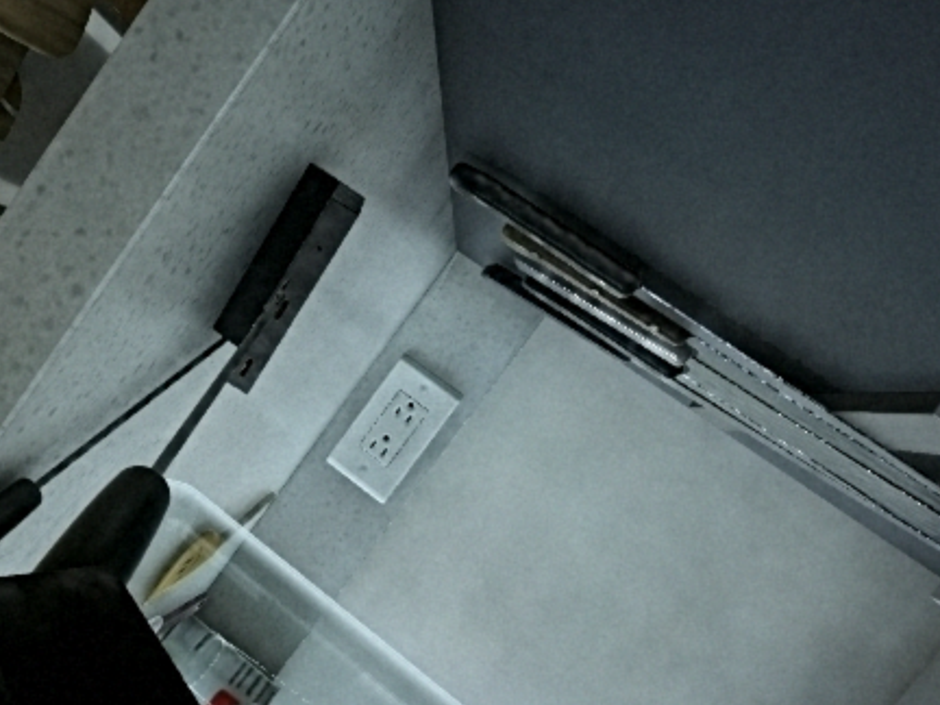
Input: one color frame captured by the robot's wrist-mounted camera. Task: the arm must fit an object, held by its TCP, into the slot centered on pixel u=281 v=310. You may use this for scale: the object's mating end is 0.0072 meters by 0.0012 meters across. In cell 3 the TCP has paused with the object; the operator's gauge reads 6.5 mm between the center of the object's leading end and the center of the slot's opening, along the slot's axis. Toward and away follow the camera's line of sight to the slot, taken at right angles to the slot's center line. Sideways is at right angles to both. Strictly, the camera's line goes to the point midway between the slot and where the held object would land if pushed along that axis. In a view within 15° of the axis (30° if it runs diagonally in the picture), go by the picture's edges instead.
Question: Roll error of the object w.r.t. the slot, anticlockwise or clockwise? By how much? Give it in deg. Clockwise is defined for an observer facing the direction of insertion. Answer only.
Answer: anticlockwise, 17°
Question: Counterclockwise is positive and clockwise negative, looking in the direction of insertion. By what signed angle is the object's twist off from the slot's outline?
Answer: +17°
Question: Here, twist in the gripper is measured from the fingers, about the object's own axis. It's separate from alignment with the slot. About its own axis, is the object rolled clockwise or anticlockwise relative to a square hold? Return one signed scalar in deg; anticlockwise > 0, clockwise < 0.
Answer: 17
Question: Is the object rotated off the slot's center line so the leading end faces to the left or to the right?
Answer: right
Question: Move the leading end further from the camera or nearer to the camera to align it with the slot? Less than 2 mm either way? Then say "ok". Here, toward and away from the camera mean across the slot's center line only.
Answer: further
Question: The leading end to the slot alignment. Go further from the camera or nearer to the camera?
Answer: further
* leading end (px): (286, 287)
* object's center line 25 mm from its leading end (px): (273, 306)
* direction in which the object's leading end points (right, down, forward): [0.18, -0.30, 0.94]
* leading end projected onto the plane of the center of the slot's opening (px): (289, 282)
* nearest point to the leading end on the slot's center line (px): (278, 315)
